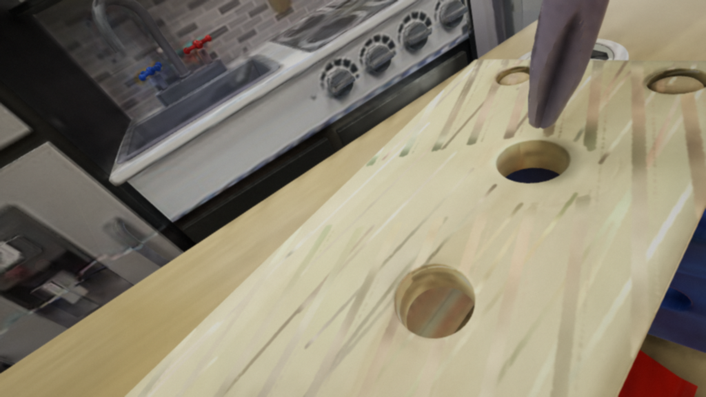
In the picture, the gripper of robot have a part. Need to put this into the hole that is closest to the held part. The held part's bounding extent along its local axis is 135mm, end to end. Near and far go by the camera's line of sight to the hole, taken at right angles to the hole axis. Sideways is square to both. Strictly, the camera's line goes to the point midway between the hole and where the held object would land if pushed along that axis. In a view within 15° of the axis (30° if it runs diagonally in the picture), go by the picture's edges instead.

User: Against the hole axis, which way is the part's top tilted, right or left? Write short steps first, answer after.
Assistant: Leading end at (539, 124)
20 mm back along its center line: (568, 21)
If it were straight, that would be at (540, 29)
The difference has a component of 30.0 px right
At about 6.98 px/mm, that's 30.0 / 6.98 = 4.3 mm
Its top leans asin(4.3 / 20) = 12° that way, so its leading end points left
So: right
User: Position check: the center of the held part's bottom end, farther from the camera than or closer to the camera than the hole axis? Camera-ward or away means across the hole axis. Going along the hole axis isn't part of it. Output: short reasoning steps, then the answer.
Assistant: Leading end at (539, 124), hole at (531, 160)
Gap along the axis ≈ 8.7 mm
Pushed straight in, it lands at (539, 155)
Its miss has a component of 4.3 px farther from the camera
Scale that way ≈ 2.85 px/mm
Offset = 4.3 / 2.85 = 1.5 mm
So: farther
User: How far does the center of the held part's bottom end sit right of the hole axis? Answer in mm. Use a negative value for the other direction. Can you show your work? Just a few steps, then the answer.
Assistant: Leading end at (539, 124), hole at (531, 160)
Gap along the axis ≈ 8.7 mm
Pushed straight in, it lands at (539, 155)
Its miss has a component of 8.5 px right
Scale that way ≈ 4.99 px/mm
Offset = 8.5 / 4.99 = 1.7 mm
So: 1.7
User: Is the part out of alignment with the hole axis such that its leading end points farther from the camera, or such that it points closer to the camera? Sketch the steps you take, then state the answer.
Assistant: If it were straight, the part would be seen about 54° from end-on
It's seen about 60° from end-on
Its top leans 60 - 54 = 6° farther from the camera, so its leading end points closer to the camera
So: closer
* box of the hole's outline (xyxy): [496, 140, 569, 182]
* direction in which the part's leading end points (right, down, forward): [0.14, 0.73, 0.67]
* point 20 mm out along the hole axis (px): (529, 81)
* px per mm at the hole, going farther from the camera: 2.9
